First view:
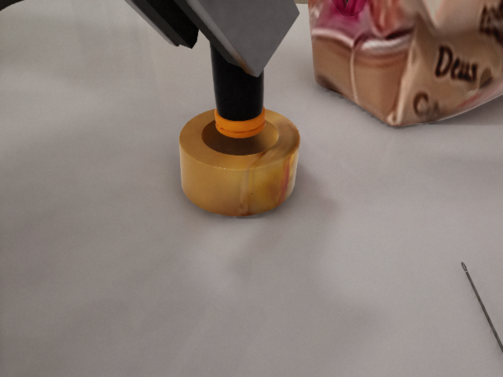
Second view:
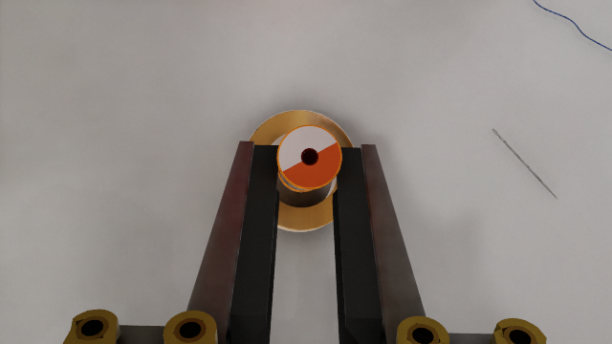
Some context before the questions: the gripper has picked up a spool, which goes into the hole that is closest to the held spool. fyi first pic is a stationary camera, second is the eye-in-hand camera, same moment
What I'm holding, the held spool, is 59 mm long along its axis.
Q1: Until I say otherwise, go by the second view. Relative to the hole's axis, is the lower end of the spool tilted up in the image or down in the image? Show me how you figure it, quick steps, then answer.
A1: Lower end at (301, 168)
50 mm back along its center line: (308, 158)
If it were straight, that would be at (311, 145)
The difference has a component of 13.1 px down in the image
At about 3.5 px/mm, that's 13.1 / 3.5 = 3.7 mm
Its upper end leans asin(3.7 / 50) = 4° that way, so its lower end points up in the image
Answer: up
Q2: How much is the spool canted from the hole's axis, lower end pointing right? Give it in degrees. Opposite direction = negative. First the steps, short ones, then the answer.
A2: Lower end at (301, 168)
50 mm back along its center line: (308, 158)
If it were straight, that would be at (311, 145)
The difference has a component of 3.0 px left
At about 3.53 px/mm, that's 3.0 / 3.53 = 0.8 mm
Its upper end leans asin(0.8 / 50) = 1° that way, so its lower end points right
Answer: 1
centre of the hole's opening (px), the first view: (240, 134)
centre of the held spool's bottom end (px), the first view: (240, 125)
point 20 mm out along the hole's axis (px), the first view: (241, 81)
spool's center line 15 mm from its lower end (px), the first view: (238, 86)
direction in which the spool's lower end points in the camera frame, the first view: [0.02, 0.76, 0.64]
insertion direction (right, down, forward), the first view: [-0.04, 0.79, 0.61]
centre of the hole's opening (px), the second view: (300, 169)
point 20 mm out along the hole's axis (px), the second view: (303, 161)
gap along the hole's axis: 3.8 mm
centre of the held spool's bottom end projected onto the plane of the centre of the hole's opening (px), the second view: (301, 169)
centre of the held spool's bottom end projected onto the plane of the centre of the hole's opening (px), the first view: (240, 134)
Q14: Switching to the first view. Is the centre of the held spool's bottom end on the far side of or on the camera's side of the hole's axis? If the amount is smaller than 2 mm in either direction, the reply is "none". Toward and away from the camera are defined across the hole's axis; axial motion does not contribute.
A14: none
